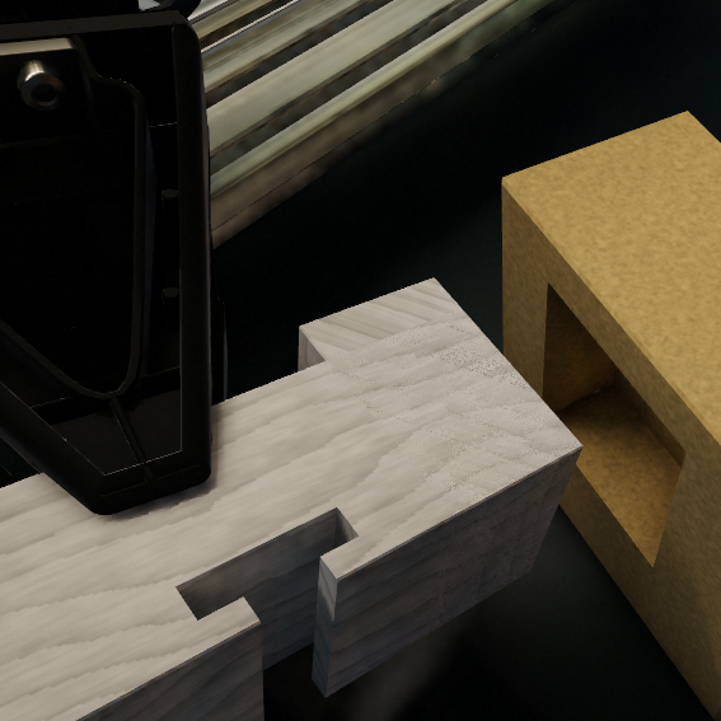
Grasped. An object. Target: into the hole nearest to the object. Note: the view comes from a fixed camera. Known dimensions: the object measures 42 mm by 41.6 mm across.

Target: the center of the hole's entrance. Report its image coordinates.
[603, 432]
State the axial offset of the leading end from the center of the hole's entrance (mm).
22.0
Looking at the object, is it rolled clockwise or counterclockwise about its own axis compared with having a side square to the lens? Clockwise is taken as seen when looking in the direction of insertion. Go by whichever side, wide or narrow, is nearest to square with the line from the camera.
Counterclockwise
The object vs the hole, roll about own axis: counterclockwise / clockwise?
Clockwise
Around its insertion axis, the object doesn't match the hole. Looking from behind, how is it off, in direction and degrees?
Clockwise by 4°
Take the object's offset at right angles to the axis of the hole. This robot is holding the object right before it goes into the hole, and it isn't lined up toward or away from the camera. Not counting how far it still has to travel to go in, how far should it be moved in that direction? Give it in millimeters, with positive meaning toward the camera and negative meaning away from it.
-2.8 mm
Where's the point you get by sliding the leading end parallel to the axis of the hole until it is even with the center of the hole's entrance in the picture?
[585, 384]
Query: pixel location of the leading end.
[485, 432]
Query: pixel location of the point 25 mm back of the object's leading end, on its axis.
[366, 490]
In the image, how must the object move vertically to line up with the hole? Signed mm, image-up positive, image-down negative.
-9.9 mm
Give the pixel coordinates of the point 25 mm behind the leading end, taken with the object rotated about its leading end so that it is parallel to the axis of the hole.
[359, 492]
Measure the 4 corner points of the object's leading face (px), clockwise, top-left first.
[434, 276], [584, 445], [531, 570], [408, 421]
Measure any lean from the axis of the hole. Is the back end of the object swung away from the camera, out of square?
No
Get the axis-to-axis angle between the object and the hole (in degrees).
12
